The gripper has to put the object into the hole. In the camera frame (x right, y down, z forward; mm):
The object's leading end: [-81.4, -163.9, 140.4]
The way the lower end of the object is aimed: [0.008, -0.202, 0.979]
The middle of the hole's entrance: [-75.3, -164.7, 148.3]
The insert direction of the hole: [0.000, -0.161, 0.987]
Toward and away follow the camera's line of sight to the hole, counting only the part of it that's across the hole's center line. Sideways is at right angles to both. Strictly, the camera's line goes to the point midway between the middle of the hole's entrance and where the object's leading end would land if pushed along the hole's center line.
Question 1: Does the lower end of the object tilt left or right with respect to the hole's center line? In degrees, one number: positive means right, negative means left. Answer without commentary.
1.6
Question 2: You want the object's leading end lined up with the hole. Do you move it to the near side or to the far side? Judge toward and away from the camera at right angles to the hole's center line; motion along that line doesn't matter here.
near side
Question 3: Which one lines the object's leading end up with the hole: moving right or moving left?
right
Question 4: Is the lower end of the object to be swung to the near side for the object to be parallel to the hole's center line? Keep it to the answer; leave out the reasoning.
yes
